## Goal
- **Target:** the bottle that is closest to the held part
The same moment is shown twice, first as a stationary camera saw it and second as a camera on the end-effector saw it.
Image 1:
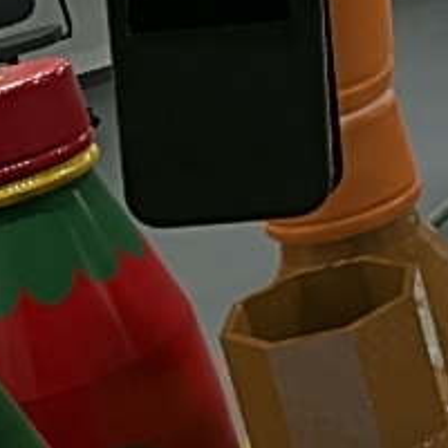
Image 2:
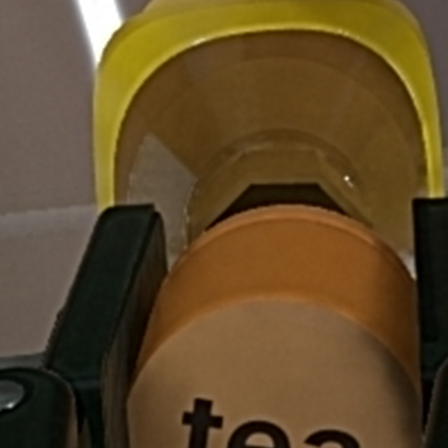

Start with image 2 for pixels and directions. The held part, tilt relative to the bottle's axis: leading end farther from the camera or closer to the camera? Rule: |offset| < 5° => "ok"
Closer
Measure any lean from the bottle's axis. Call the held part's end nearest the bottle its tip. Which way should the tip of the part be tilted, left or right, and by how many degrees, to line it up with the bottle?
Left, 8 degrees
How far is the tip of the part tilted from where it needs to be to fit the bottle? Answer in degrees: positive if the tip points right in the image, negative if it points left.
+8°
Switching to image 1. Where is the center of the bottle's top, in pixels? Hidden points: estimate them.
(319, 299)
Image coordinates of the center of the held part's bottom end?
(263, 88)
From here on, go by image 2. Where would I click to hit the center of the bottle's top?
(282, 264)
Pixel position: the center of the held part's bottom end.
(290, 329)
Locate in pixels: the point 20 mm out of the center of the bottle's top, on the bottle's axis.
(287, 309)
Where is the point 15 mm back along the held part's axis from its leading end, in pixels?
(279, 408)
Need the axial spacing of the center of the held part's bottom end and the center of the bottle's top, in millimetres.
26.9
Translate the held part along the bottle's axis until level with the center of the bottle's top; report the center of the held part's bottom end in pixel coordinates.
(283, 265)
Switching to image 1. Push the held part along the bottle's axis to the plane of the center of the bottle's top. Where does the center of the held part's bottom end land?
(321, 298)
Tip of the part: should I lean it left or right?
Right.
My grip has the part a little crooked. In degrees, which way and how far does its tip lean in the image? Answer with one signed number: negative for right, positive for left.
11°
